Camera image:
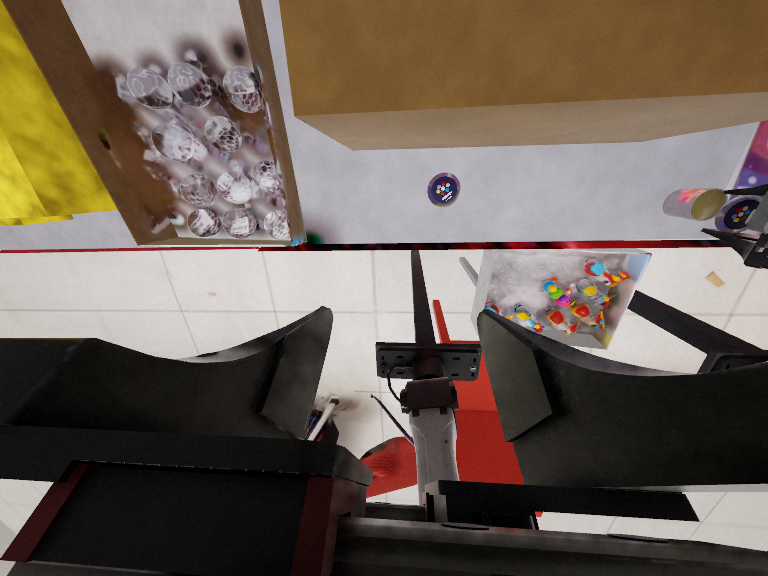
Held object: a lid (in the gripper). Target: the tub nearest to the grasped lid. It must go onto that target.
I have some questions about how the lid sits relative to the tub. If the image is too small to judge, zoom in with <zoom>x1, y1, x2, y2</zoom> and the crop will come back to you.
<zoom>668, 170, 768, 270</zoom>
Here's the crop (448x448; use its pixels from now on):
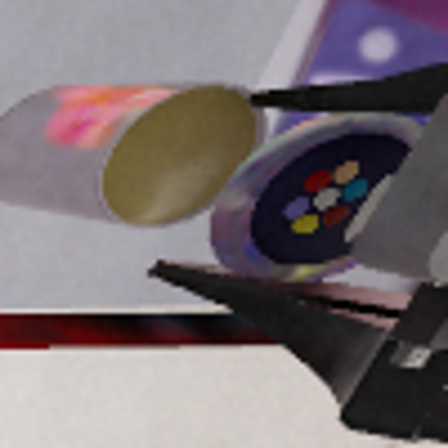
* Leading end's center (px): [310, 198]
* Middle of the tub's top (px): [181, 157]
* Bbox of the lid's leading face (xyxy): [208, 111, 417, 280]
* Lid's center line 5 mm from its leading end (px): [331, 200]
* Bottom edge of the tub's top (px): [155, 204]
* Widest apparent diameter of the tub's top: 122 px
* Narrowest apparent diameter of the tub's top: 77 px
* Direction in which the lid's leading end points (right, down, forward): [0.12, -0.39, 0.91]
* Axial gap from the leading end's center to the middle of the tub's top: 0.028 m
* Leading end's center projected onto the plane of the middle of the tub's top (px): [202, 187]

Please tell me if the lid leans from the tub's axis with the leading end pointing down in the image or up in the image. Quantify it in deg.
0°

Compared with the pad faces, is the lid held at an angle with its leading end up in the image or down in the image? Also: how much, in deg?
Hard to tell from this view: probably between 24° up and 13° down. I'd look again from closer, or from another side.

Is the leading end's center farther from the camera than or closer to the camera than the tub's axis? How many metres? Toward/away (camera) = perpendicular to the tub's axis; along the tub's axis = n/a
0.011 m farther

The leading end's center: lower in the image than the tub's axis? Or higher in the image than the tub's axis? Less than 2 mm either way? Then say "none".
Lower
